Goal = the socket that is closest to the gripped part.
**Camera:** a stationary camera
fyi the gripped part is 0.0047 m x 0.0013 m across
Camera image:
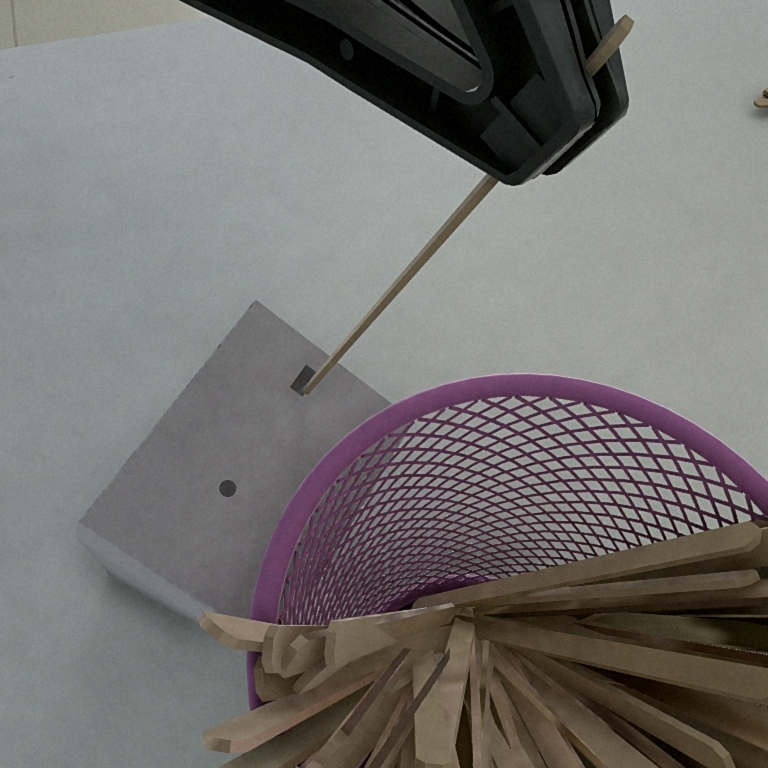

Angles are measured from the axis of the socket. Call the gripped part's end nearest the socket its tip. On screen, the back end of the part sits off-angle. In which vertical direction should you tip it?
Down
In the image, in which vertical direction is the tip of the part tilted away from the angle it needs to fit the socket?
Down
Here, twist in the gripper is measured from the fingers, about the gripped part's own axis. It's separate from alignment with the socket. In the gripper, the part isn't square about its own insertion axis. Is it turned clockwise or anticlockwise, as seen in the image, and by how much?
anticlockwise, 23°
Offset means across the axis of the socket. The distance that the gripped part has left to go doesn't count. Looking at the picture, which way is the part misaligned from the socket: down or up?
Down
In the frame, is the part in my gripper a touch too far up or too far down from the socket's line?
down
